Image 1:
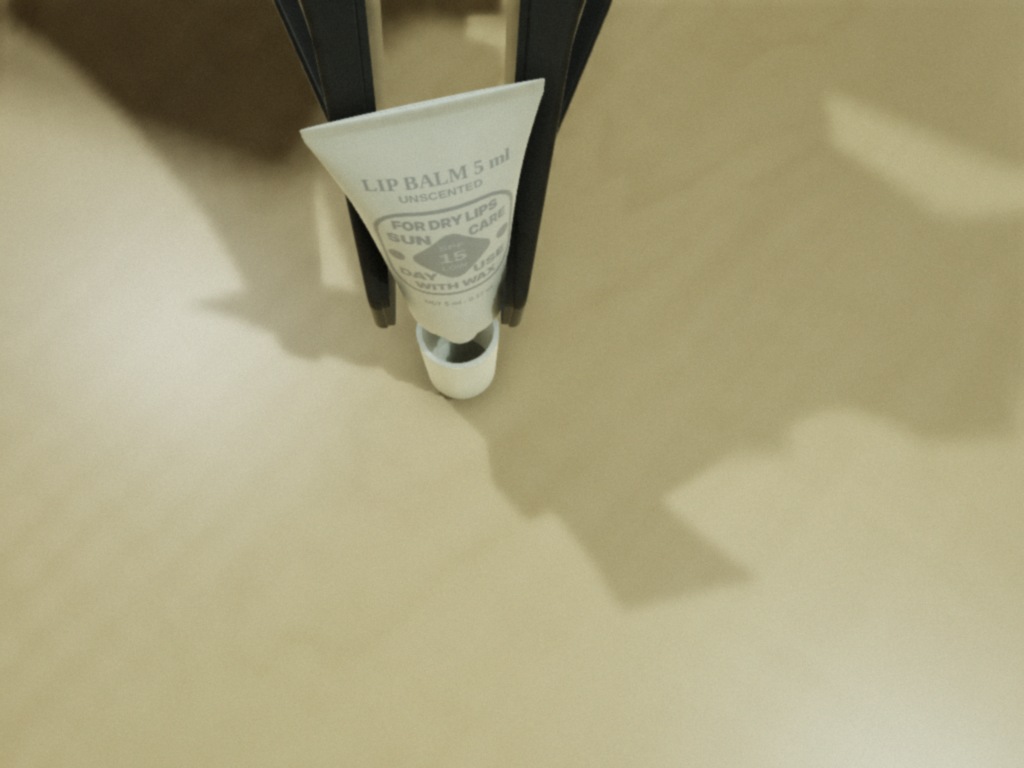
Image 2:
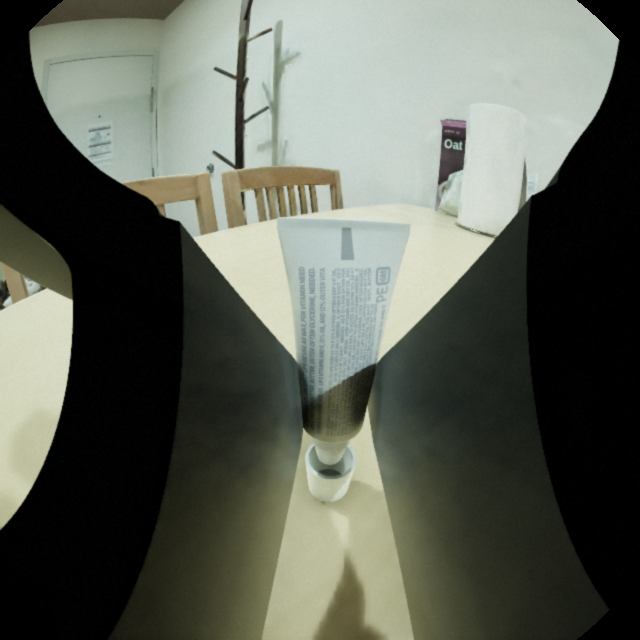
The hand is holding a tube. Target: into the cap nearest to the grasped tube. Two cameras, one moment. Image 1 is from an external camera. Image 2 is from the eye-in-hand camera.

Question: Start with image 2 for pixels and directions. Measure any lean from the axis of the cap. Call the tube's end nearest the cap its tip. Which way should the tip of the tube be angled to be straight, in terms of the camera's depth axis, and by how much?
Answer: Away from the camera, 4°
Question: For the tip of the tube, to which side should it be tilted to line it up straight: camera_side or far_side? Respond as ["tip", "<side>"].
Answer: ["tip", "far_side"]
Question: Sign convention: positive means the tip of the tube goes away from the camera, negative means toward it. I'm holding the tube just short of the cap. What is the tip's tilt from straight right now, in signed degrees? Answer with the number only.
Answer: -4
